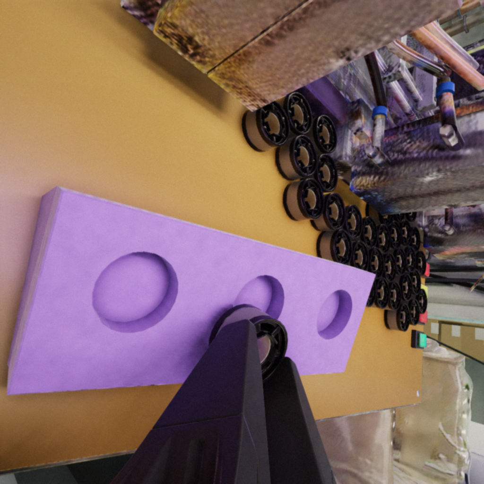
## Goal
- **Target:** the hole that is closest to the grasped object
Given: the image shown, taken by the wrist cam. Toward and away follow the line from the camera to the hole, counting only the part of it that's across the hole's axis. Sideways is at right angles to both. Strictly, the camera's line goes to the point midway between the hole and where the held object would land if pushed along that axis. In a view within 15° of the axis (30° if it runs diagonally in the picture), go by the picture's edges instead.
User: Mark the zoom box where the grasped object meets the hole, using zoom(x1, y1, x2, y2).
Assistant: zoom(130, 260, 310, 440)
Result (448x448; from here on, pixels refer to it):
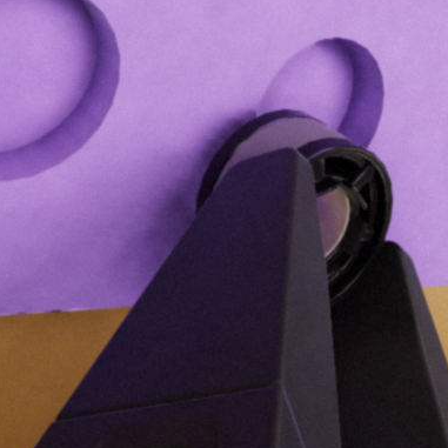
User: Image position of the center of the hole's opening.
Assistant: [322, 115]
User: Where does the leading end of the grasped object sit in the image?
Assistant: [269, 189]
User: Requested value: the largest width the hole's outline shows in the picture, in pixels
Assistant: 165 px
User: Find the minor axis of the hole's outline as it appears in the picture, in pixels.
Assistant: 117 px
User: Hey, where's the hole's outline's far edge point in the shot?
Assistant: [366, 150]
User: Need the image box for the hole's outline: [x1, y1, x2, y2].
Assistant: [253, 37, 384, 191]
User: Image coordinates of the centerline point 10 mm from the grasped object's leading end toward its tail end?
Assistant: [308, 220]
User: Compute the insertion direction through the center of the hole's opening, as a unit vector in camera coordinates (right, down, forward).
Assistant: [-0.55, -0.21, 0.80]
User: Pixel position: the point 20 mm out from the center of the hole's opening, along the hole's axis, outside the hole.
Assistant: [404, 167]
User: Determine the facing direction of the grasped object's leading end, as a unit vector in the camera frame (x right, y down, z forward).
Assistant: [-0.57, -0.21, 0.79]
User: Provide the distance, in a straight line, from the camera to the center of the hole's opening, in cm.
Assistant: 13.4 cm
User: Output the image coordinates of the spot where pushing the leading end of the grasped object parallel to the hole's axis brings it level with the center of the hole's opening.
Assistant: [250, 173]
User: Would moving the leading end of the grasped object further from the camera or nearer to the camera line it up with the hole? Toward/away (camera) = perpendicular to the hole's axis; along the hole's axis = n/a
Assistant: Further
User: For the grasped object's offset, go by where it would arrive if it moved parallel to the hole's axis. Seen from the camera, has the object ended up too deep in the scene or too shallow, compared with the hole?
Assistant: Too shallow
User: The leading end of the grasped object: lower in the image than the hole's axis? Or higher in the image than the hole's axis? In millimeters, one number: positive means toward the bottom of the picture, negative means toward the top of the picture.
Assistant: 14.2
